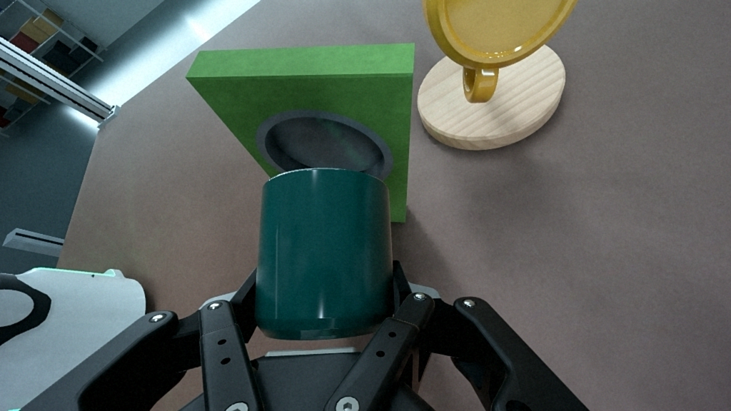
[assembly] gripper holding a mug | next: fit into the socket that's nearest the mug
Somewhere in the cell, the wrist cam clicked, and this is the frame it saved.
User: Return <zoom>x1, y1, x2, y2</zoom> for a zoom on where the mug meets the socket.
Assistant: <zoom>150, 71, 490, 411</zoom>
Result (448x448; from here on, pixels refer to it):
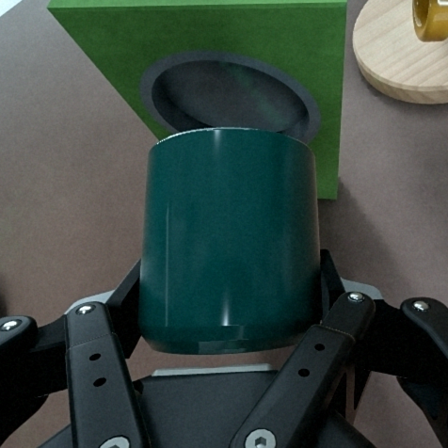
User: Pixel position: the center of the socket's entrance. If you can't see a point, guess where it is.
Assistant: (231, 115)
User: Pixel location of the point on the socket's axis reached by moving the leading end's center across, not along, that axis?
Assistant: (221, 164)
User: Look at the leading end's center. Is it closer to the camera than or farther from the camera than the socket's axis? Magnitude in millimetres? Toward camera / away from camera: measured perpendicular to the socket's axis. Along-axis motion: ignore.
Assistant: 6.1 mm closer
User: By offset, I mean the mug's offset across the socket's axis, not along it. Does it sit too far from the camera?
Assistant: No.
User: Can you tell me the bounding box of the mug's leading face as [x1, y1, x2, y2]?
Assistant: [147, 126, 314, 183]
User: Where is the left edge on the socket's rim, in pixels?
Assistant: (151, 98)
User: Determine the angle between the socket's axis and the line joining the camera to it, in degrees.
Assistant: 58
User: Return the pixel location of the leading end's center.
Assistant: (234, 161)
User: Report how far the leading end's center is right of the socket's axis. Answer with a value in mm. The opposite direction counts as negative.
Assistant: 5.1
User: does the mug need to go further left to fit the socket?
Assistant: yes
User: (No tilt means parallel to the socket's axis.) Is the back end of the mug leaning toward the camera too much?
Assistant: No
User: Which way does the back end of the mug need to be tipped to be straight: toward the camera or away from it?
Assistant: The back end needs to be tipped toward the camera.
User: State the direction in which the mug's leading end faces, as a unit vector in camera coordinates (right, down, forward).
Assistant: [-0.04, -0.96, 0.29]
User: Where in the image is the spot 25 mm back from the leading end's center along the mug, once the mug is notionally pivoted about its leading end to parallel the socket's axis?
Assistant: (223, 213)
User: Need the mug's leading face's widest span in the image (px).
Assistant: 166
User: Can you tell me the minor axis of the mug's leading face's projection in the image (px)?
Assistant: 57
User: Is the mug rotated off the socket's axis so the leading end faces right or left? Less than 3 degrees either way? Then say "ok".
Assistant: left
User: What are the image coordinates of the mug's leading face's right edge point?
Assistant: (311, 163)
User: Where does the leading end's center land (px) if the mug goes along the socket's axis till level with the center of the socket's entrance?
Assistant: (243, 111)
